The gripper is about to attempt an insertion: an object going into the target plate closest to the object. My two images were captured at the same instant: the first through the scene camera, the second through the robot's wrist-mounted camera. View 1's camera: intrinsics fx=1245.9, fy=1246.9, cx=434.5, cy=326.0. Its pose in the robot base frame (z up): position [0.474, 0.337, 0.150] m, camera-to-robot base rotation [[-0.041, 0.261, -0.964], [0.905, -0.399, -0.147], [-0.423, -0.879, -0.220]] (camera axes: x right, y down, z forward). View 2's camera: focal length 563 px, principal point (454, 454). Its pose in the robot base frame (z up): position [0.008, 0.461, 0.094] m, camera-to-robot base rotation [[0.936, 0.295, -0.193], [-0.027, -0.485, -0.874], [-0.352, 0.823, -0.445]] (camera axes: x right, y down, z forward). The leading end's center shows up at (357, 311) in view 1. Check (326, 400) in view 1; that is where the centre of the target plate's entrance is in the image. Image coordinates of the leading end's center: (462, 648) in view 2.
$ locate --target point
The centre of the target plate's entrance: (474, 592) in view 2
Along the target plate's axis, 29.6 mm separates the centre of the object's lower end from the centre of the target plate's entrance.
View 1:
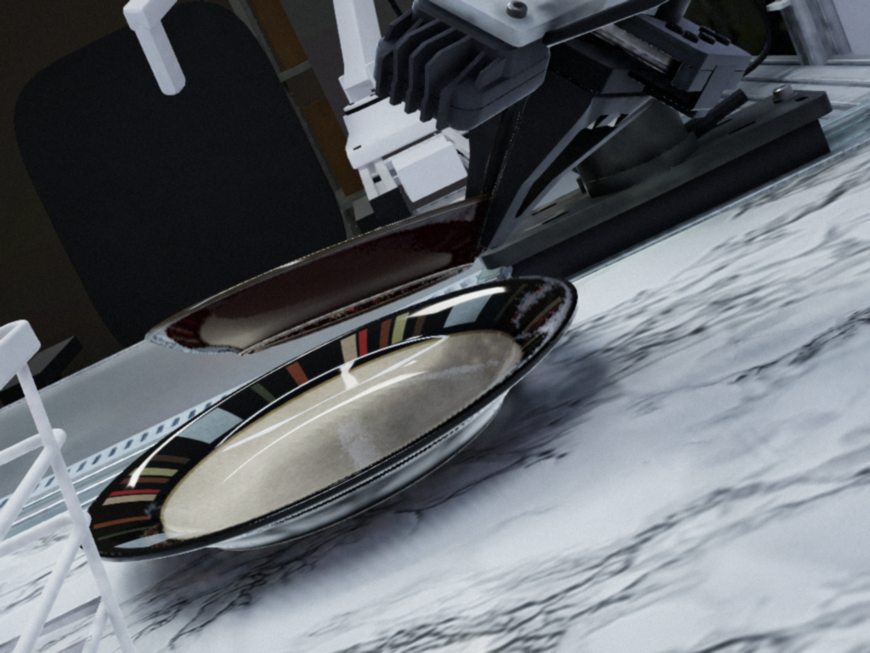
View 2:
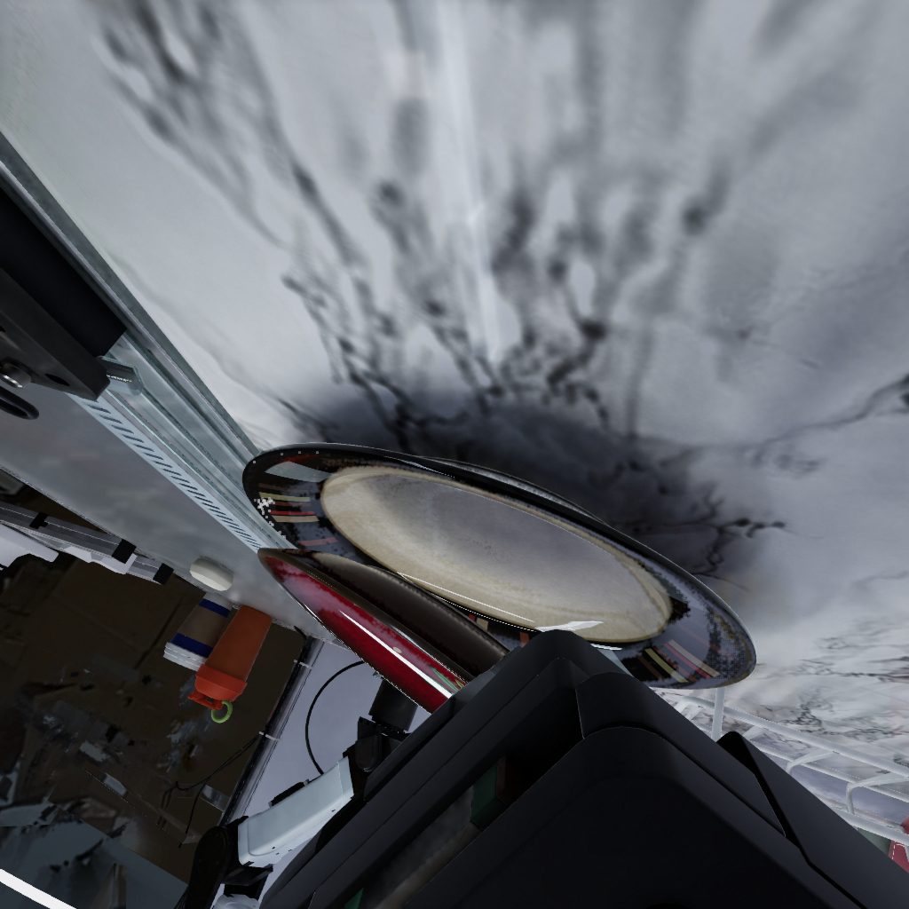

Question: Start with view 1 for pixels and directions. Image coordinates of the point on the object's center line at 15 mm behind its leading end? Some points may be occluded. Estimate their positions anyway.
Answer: (344, 276)
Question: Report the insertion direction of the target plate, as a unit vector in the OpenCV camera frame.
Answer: [0.42, 0.88, 0.22]
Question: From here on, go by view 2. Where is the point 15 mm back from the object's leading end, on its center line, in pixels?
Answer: (439, 683)
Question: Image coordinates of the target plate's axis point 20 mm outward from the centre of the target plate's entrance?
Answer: (459, 634)
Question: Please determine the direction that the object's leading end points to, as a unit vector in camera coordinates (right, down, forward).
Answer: [0.57, -0.71, 0.42]
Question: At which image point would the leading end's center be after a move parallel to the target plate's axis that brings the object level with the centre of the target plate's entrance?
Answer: (488, 576)
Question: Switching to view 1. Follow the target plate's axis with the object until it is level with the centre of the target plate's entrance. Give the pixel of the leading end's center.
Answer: (389, 375)
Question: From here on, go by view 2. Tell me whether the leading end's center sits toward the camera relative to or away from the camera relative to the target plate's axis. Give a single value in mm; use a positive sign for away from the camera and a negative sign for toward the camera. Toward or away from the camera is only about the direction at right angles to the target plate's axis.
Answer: -30
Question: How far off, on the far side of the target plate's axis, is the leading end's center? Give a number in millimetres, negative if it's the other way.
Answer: -30
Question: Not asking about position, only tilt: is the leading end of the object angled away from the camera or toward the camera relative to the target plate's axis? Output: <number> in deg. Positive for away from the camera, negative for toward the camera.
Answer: 1.3
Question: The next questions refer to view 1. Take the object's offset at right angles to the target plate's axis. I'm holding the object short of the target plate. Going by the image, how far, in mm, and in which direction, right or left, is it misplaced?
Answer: 28 mm, right
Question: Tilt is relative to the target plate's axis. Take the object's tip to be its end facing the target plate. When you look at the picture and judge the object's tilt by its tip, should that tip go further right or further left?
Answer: The tip should go further right.
